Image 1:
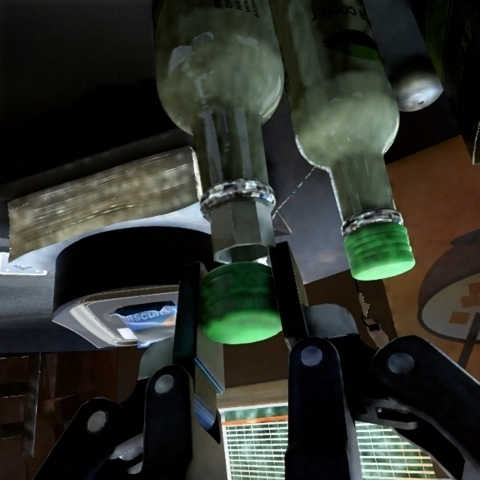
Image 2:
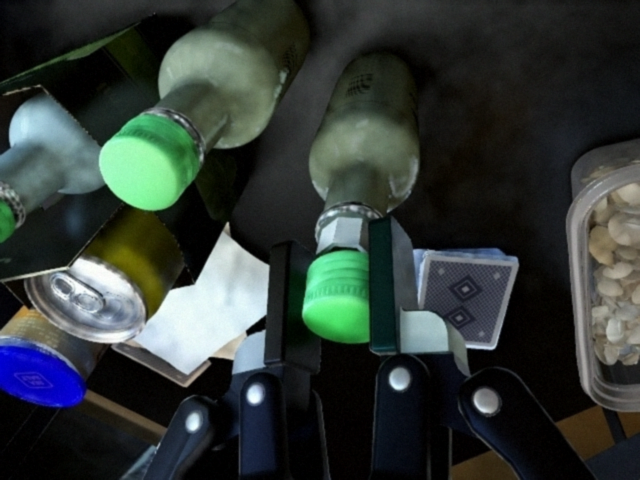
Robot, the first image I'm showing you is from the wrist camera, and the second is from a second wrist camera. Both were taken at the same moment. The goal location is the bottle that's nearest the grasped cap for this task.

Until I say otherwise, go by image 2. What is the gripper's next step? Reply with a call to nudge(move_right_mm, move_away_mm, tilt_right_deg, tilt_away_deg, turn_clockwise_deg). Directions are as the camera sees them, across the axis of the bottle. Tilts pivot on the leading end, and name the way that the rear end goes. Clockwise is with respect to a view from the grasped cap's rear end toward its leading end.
nudge(-2.0, 3.9, -3, -12, 0)
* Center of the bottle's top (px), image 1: (244, 254)
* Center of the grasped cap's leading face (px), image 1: (238, 279)
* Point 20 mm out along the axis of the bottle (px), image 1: (253, 316)
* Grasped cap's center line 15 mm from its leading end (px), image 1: (244, 323)
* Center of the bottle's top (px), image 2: (345, 267)
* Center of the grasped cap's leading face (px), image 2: (350, 274)
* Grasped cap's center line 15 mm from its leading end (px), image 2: (346, 317)
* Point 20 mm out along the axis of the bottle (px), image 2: (337, 312)
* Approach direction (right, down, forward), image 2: [0.16, -0.60, 0.78]
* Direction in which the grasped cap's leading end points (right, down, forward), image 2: [0.12, -0.76, 0.64]
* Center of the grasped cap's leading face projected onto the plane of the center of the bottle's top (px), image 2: (353, 259)
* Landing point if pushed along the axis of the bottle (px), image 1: (236, 258)
